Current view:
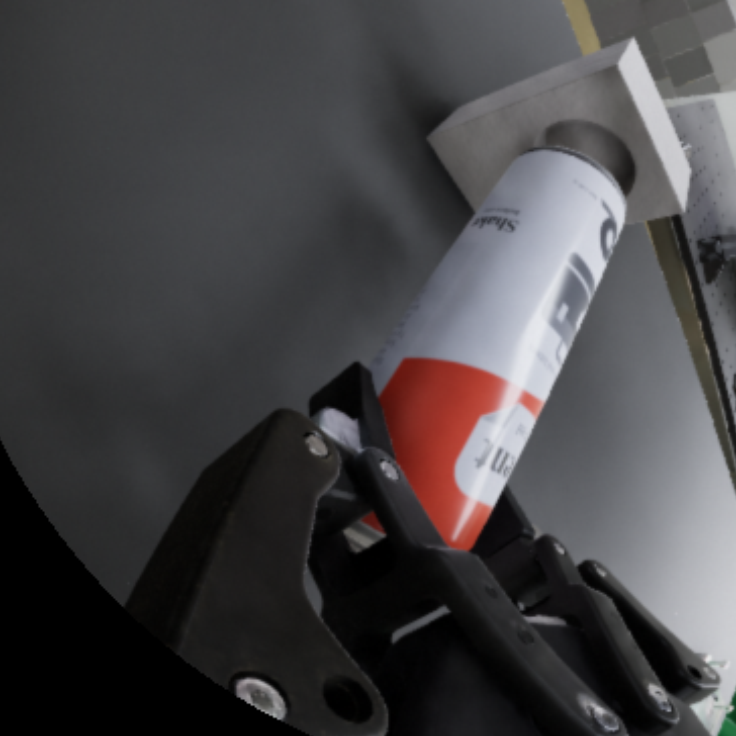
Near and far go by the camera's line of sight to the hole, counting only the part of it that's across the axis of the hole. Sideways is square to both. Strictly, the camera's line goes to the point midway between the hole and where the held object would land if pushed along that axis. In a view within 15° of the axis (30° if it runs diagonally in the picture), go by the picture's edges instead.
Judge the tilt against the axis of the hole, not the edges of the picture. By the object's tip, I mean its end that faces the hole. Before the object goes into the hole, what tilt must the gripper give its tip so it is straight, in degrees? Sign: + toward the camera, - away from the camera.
-8°

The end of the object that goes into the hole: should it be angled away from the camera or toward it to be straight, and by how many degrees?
Away from the camera, 8°

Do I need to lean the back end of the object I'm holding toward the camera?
Yes.

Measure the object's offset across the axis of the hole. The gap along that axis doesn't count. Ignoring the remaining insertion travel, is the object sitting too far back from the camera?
No.

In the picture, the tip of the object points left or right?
right
